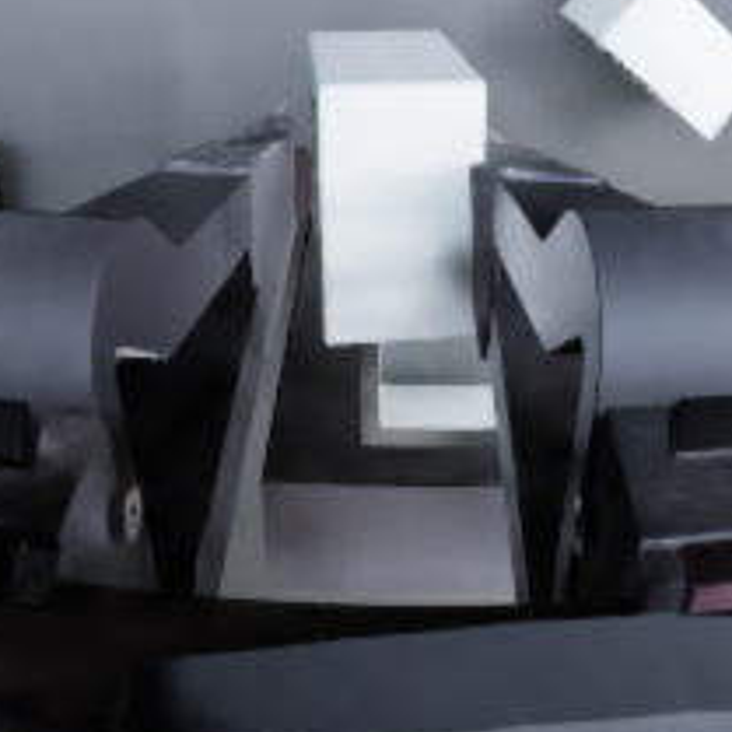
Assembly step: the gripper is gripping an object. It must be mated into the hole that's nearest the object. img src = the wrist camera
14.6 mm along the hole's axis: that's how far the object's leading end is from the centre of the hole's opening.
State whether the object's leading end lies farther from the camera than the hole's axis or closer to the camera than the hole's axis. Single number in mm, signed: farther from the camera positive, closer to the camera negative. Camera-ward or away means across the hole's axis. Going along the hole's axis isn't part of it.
-2

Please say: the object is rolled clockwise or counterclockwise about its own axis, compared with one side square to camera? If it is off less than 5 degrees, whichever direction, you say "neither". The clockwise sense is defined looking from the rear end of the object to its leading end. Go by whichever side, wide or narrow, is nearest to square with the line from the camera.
Counterclockwise

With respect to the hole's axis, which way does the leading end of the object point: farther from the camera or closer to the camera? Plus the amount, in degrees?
0 degrees

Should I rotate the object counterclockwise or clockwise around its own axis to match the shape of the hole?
Clockwise

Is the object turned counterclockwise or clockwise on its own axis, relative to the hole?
Counterclockwise
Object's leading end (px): [386, 287]
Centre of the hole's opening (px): [450, 363]
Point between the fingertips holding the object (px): [386, 171]
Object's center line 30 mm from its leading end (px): [386, 96]
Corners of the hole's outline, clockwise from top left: [379, 309], [508, 310], [538, 428], [378, 427]
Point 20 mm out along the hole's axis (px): [457, 251]
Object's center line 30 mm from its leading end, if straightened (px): [392, 96]
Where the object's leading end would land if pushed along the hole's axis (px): [384, 368]
